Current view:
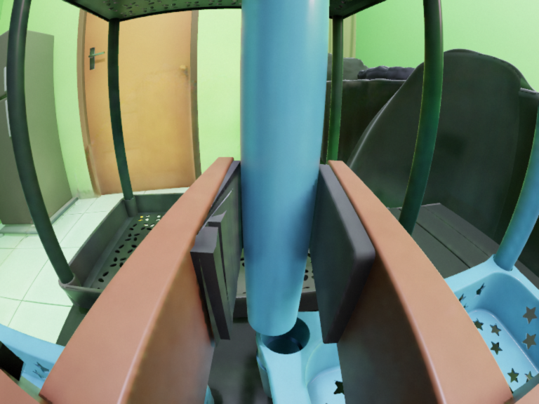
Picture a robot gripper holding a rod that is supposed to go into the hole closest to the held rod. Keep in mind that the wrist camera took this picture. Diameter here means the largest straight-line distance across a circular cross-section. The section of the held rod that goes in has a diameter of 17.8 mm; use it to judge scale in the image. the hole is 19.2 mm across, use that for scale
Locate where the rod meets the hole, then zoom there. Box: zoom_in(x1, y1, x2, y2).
zoom_in(130, 100, 380, 350)
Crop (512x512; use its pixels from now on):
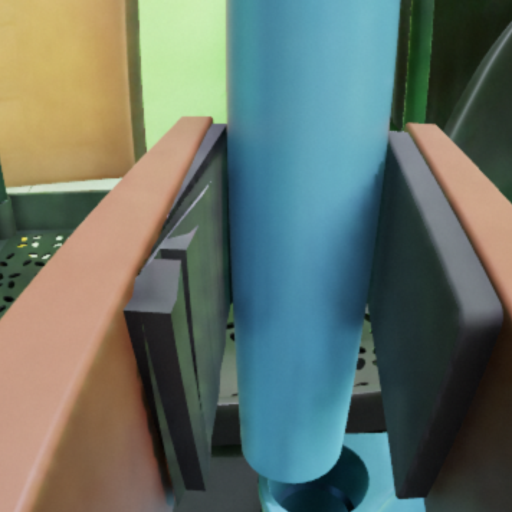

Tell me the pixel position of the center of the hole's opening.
(318, 477)

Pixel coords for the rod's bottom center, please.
(291, 448)

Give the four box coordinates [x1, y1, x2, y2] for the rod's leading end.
[242, 413, 340, 486]

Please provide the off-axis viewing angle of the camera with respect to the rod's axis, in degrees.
40 degrees

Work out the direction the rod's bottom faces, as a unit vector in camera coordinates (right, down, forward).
[-0.03, 0.93, 0.38]

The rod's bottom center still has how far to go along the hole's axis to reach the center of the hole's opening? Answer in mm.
9.7 mm

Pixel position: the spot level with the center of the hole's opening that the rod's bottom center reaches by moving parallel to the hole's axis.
(289, 476)

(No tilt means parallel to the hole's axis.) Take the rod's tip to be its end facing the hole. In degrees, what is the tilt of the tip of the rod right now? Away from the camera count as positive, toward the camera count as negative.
-4°

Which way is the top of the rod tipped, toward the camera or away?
away
